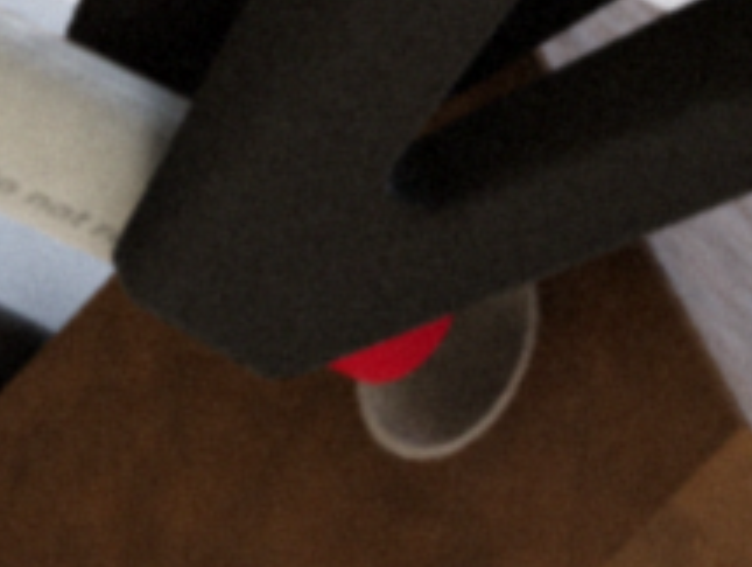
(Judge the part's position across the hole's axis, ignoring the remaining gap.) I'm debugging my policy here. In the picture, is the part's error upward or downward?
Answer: Upward
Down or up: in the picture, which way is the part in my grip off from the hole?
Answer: up
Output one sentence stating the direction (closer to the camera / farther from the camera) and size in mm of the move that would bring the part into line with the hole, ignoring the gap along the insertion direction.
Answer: Move it 1.3 mm farther from the camera.
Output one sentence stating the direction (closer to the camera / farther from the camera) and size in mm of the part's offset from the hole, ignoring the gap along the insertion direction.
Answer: The part is 1.3 mm closer to the camera.
